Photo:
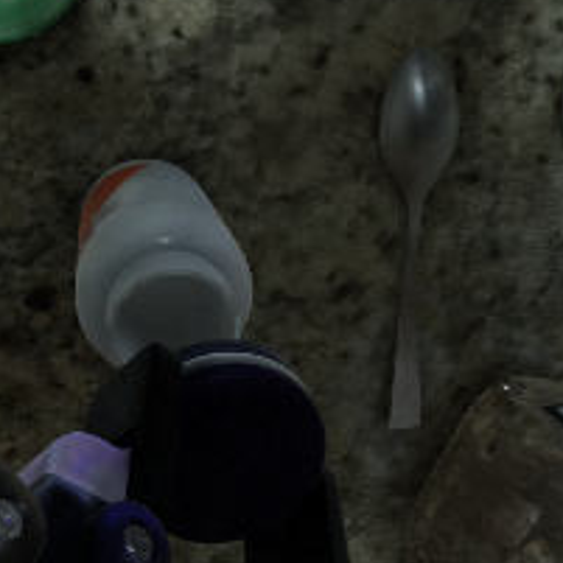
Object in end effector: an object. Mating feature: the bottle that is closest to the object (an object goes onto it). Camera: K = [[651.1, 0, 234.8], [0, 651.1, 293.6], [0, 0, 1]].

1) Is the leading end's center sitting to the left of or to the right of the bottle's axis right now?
Right
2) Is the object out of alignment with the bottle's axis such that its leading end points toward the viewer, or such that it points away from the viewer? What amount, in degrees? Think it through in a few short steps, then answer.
Leading end at (216,423)
10 mm back along its center line: (225,452)
If it were straight, that would be at (225,451)
The difference has a component of 0.1 px away from the viewer
At about 4.16 px/mm, that's 0.1 / 4.16 = 0.0 mm
Its tail end leans asin(0.0 / 10) = 0° that way
Answer: 0°
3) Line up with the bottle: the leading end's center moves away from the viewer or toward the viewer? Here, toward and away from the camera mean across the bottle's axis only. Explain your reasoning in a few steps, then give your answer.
Leading end at (216,423), bottle at (175,332)
Gap along the axis ≈ 34.4 mm
Pushed straight on, it lands at (193,349)
Its miss has a component of 22.2 px away from the viewer
Scale that way ≈ 3.48 px/mm
Offset = 22.2 / 3.48 = 6.4 mm
Answer: Toward
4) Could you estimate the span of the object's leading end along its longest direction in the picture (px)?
191 px
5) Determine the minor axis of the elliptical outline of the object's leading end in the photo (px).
158 px
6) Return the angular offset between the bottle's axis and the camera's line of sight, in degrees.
26°
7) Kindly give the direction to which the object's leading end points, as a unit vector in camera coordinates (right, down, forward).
[-0.20, -0.38, 0.91]
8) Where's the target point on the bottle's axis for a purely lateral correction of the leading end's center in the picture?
(194,403)
